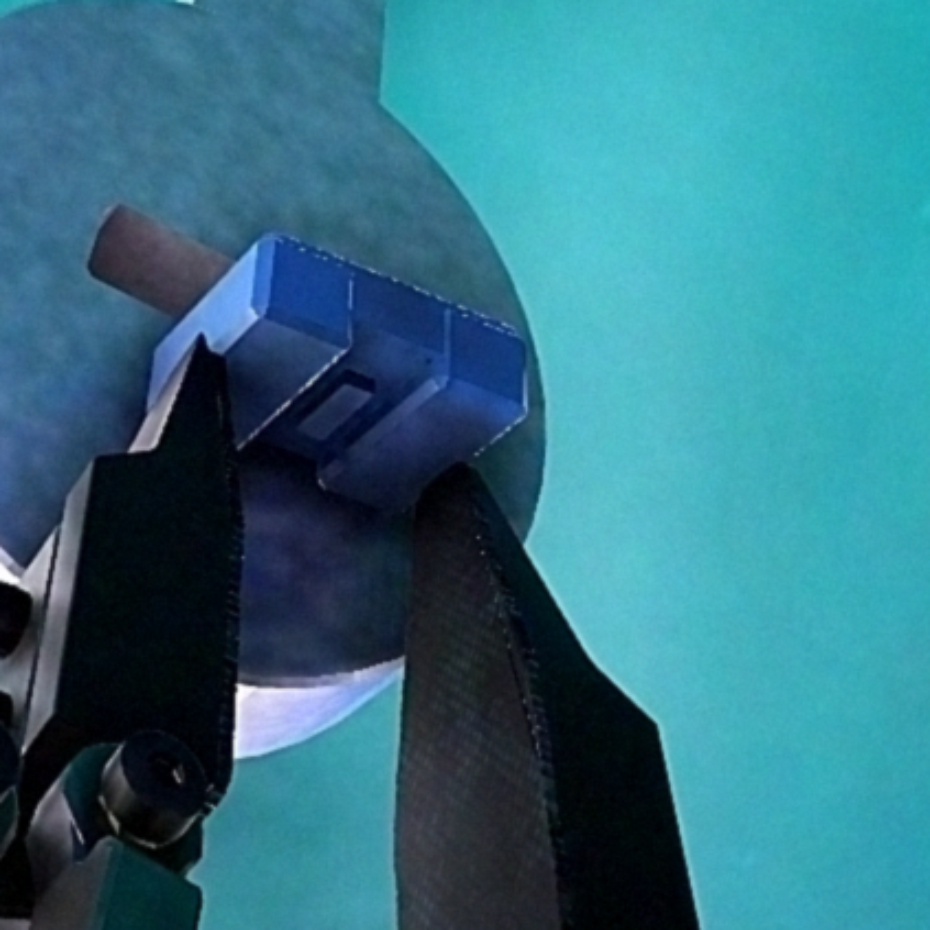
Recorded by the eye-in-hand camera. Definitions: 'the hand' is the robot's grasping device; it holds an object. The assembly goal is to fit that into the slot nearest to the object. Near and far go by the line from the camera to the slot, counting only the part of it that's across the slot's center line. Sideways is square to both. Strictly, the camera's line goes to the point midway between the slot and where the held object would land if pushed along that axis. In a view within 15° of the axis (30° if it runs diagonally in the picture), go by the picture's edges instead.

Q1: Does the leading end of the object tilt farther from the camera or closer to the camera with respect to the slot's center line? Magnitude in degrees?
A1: 0 degrees

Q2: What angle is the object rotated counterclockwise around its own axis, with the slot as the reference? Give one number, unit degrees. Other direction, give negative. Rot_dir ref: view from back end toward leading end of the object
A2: 7

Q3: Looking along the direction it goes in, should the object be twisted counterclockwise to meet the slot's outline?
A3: No.

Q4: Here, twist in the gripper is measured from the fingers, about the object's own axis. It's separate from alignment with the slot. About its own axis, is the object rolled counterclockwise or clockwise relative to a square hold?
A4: counterclockwise

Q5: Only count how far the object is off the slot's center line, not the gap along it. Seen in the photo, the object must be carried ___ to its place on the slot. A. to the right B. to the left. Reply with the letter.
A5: B

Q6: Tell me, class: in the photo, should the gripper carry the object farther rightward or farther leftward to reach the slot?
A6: It should carry it farther leftward.

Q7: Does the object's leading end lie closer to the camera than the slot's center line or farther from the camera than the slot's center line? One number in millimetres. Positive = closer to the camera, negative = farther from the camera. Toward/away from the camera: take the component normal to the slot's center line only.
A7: 8.4

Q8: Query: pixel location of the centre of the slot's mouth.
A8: [223, 298]

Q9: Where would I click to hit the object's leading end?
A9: [276, 431]

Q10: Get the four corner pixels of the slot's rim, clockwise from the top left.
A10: [109, 197], [354, 321], [339, 400], [84, 273]

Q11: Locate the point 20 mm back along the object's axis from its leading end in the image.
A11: [378, 338]

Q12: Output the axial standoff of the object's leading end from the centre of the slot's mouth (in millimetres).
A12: 1.0 mm

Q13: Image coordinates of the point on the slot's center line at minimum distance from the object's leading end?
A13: [227, 293]

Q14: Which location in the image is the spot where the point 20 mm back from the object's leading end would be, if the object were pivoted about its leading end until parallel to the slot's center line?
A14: [374, 334]

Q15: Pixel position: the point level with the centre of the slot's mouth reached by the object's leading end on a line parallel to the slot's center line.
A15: [271, 435]

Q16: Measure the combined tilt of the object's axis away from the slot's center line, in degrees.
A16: 1 degree
